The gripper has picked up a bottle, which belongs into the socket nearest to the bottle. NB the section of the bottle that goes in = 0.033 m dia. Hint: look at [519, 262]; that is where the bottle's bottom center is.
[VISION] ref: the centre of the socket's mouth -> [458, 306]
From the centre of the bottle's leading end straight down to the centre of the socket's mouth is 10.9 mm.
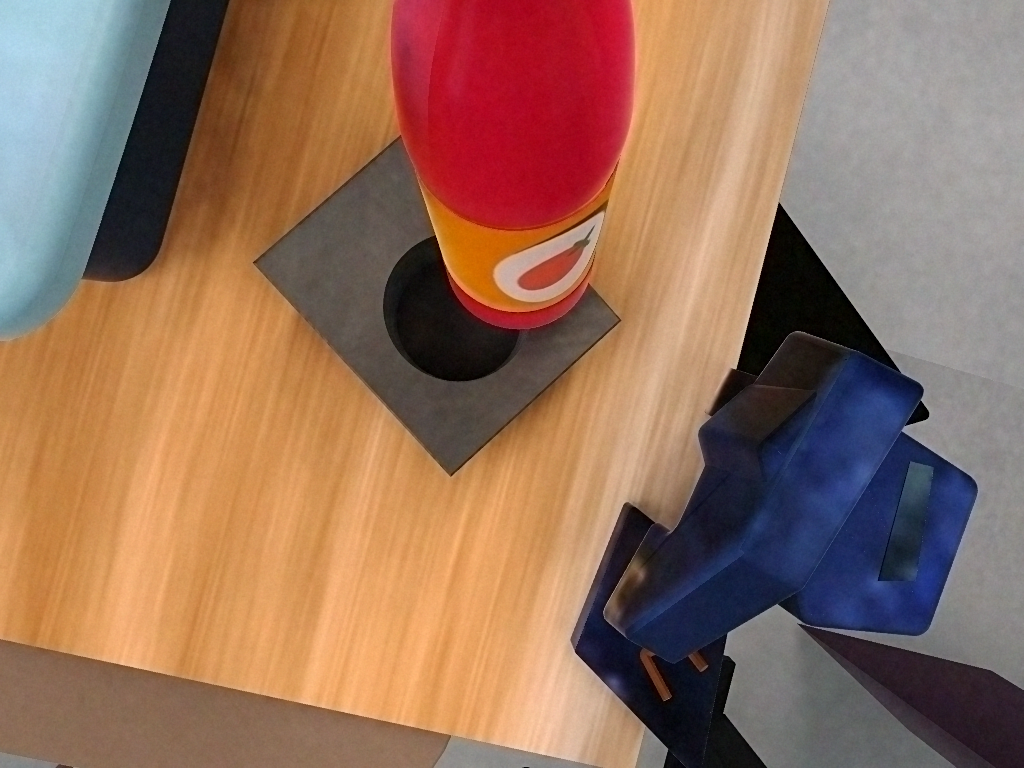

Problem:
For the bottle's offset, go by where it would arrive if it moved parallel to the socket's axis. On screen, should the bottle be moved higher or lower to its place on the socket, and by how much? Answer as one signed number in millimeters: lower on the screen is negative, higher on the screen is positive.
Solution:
-9 mm

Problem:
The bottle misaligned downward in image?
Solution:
No

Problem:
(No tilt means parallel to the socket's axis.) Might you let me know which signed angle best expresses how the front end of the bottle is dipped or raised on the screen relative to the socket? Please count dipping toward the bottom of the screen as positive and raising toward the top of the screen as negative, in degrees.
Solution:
+13°

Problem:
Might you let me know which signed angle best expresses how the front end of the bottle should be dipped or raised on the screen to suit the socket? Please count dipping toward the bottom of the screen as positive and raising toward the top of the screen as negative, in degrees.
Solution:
-13°

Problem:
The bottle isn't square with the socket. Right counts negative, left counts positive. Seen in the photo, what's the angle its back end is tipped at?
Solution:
6°

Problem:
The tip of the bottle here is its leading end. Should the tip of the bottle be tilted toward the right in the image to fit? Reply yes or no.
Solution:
no

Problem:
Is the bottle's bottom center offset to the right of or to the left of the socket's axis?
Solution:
Right

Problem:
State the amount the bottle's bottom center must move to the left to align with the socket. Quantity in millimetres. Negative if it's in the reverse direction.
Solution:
14

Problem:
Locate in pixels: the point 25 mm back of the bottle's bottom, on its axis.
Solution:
[517, 207]

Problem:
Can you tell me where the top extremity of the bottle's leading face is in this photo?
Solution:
[519, 198]

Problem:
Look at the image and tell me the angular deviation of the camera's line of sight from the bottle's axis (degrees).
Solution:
24

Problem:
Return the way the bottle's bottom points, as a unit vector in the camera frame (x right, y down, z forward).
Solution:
[0.02, 0.22, 0.98]

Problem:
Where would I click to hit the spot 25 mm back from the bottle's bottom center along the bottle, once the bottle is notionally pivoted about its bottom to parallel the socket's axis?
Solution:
[532, 236]

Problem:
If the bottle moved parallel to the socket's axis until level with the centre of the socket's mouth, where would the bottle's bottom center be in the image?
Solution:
[514, 271]
